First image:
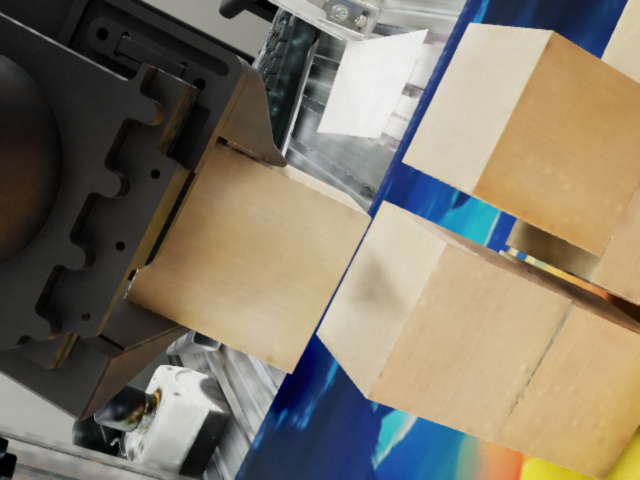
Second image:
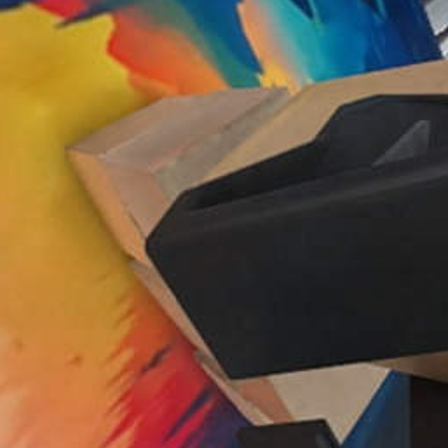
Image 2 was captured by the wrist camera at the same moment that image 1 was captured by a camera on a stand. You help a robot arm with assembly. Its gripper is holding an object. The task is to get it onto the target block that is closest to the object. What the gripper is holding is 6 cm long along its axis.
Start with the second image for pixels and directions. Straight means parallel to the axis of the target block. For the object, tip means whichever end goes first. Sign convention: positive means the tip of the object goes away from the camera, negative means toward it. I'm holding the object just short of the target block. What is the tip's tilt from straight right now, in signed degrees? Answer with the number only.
-10

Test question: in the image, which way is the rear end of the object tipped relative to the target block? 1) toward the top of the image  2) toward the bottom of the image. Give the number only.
1

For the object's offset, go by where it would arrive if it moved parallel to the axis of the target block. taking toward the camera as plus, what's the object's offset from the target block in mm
+2.4 mm
